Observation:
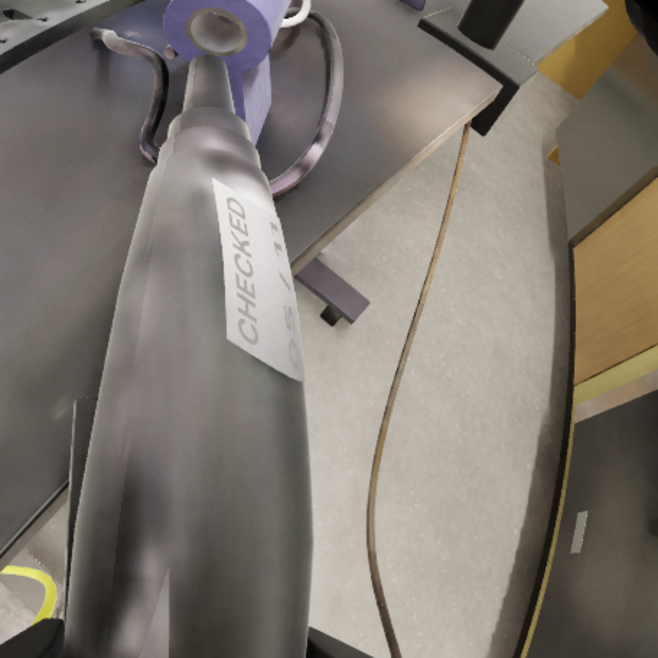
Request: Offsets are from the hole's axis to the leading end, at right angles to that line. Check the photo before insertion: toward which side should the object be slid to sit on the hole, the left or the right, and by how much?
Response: The left, 3 mm
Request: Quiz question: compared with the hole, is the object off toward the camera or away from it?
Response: Toward it
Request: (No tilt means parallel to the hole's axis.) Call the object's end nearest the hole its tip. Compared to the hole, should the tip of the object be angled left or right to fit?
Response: Right.
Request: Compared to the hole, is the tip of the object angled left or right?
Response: Left.
